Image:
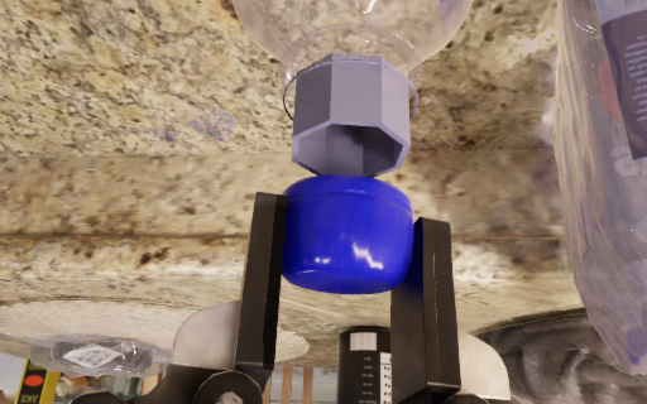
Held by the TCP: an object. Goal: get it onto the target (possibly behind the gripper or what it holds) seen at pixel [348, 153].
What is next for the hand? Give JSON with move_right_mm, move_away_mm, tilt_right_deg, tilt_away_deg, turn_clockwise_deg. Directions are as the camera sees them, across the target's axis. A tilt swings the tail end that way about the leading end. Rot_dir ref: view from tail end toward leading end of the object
{"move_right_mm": 0.4, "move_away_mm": -14.9, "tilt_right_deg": 2, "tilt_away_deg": -4, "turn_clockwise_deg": 0}
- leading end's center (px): (346, 199)
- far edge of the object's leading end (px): (345, 220)
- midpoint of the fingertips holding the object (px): (343, 226)
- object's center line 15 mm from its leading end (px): (342, 260)
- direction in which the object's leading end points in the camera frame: [0.08, -0.93, 0.36]
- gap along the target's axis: 4 mm
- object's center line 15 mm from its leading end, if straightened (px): (344, 259)
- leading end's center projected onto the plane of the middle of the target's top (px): (346, 184)
